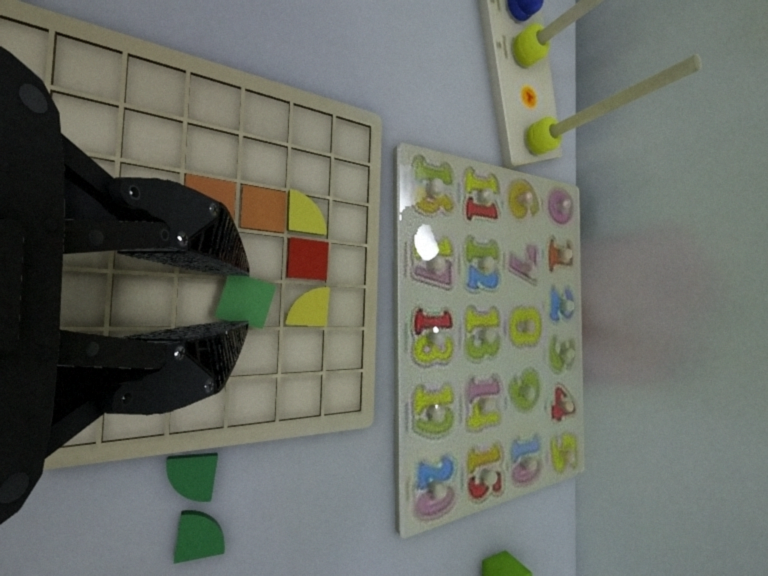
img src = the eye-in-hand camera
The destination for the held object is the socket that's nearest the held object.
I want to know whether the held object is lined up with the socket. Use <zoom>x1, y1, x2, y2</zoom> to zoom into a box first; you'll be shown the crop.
<zoom>160, 220, 320, 380</zoom>
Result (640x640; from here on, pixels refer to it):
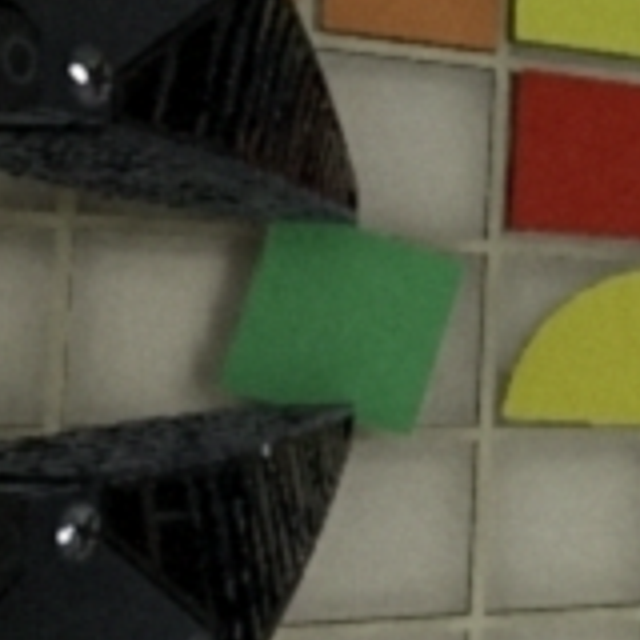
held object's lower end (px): (341, 322)
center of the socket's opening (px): (392, 337)
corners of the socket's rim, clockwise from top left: (299, 241), (488, 252), (479, 427), (289, 427)
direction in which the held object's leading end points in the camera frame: [-0.55, 0.04, 0.83]
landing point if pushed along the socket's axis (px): (331, 321)
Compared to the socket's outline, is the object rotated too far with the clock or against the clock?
with
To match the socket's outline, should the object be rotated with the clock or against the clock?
against
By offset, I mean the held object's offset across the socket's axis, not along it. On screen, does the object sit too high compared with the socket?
Yes
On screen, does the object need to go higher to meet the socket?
No
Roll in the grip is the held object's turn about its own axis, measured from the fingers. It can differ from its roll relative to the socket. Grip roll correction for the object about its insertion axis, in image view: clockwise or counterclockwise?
counterclockwise
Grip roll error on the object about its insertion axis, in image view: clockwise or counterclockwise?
clockwise
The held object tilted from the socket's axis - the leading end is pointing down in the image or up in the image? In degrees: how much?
Can't tell exactly from this view: somewhere between 20° up and 10° down. A closer look or another angle would help.
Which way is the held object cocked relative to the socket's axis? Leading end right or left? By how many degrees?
Unclear from this view: somewhere between 29° left and 1° right. I'd look again from closer, or from another side.
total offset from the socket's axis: 9.1 mm
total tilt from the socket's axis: 6°
